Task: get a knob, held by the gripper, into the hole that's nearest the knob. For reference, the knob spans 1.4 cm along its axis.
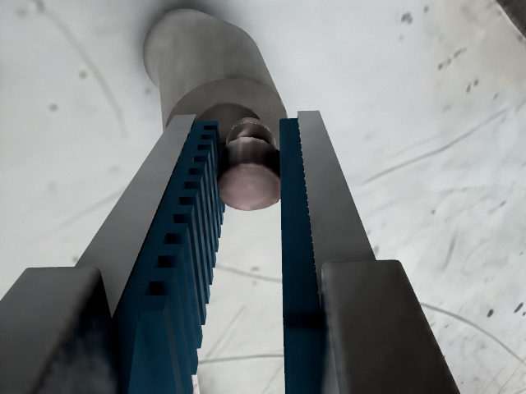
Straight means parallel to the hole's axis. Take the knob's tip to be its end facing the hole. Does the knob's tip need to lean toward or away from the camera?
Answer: It needs to lean away from the camera.
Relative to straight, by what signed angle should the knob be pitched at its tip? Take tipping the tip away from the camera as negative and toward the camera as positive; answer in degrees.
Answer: -4°
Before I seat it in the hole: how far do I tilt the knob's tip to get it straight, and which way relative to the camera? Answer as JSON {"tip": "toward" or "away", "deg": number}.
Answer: {"tip": "away", "deg": 4}
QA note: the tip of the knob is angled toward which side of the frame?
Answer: Right
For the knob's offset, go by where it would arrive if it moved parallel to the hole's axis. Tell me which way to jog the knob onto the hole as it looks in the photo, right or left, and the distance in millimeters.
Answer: Left, 4.2 millimeters
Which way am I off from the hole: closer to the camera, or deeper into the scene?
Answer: Closer to the camera.
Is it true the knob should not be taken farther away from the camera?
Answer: No
